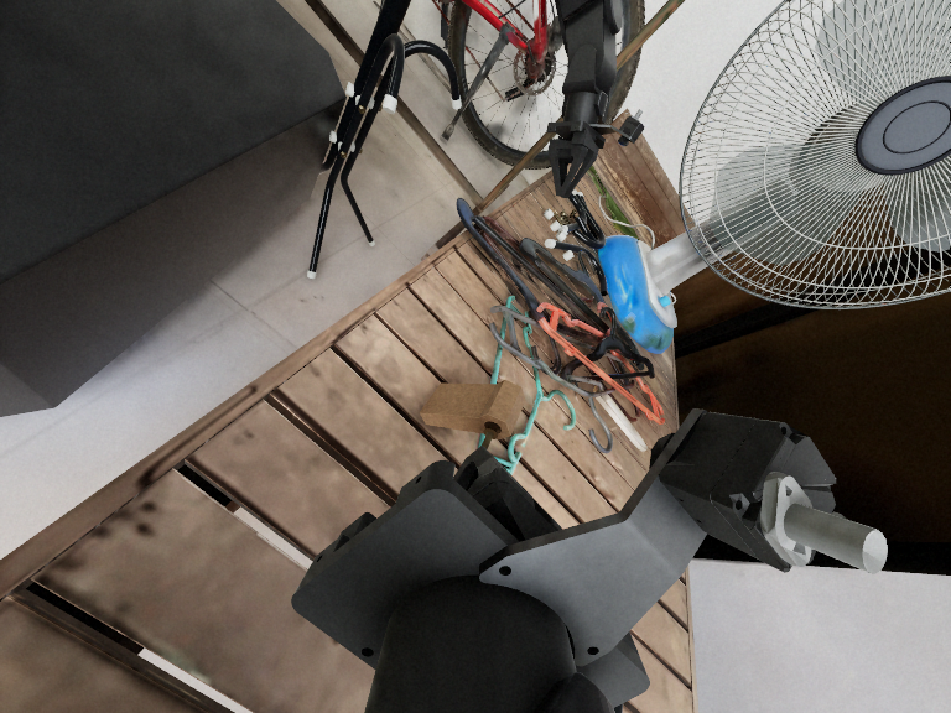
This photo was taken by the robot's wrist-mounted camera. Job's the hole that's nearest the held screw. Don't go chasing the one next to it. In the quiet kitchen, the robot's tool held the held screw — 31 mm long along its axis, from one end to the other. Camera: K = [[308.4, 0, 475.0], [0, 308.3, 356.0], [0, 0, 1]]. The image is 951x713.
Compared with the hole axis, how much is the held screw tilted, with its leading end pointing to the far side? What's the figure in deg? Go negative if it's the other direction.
4.9

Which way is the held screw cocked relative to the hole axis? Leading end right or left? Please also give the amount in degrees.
0.1° left

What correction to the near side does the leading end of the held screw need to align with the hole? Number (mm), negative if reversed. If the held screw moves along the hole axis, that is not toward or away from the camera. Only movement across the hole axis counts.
3.1
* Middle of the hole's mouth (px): [492, 427]
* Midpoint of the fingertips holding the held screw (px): [479, 456]
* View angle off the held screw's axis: 51.6°
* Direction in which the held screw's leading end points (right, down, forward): [0.38, -0.54, 0.75]
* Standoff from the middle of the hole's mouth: 0.5 mm
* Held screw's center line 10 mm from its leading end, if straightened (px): [486, 442]
